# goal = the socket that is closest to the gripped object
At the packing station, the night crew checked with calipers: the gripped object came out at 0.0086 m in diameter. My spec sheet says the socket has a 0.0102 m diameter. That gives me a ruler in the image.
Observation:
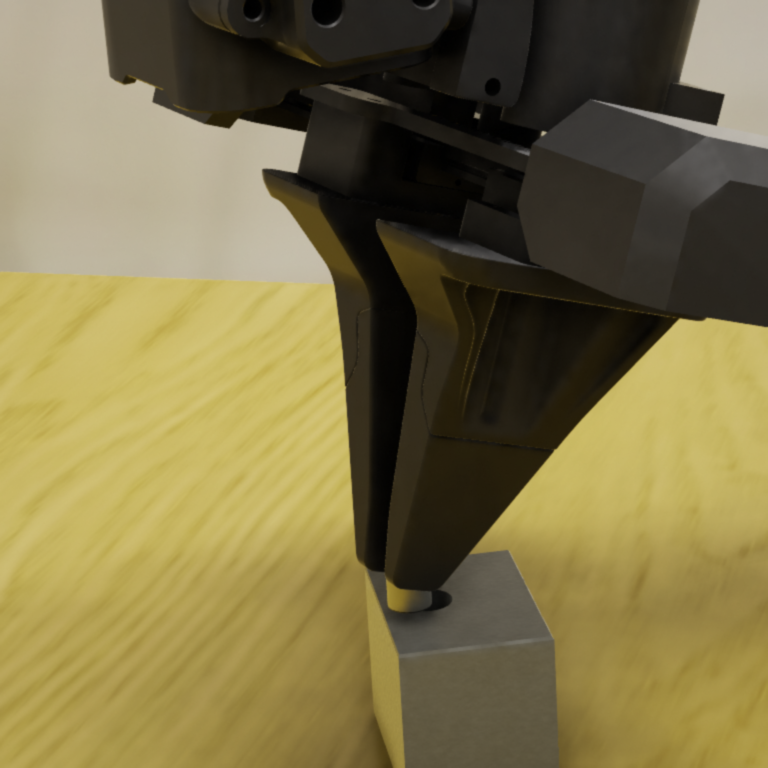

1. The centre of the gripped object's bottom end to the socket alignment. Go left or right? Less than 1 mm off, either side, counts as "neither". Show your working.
Bottom at [409, 605], socket at [426, 600]
Gap along the axis ≈ 1.1 mm
Pushed straight in, it lands at [410, 610]
Its miss has a component of 16.9 px left
Scale that way ≈ 5.14 px/mm
Offset = 16.9 / 5.14 = 3.3 mm
So: right
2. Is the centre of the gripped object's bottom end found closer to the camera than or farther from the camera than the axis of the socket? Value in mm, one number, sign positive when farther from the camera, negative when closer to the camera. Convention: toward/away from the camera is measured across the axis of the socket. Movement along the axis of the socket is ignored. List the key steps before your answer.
Bottom at [409, 605], socket at [426, 600]
Gap along the axis ≈ 1.1 mm
Pushed straight in, it lands at [410, 610]
Its miss has a component of 9.0 px closer to the camera
Scale that way ≈ 2.17 px/mm
Offset = 9.0 / 2.17 = 4.1 mm
So: -4.1
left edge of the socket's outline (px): [400, 601]
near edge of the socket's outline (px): [427, 611]
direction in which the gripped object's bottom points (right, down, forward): [0.05, 0.95, 0.32]
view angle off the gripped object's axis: 67°
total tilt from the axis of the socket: 2°
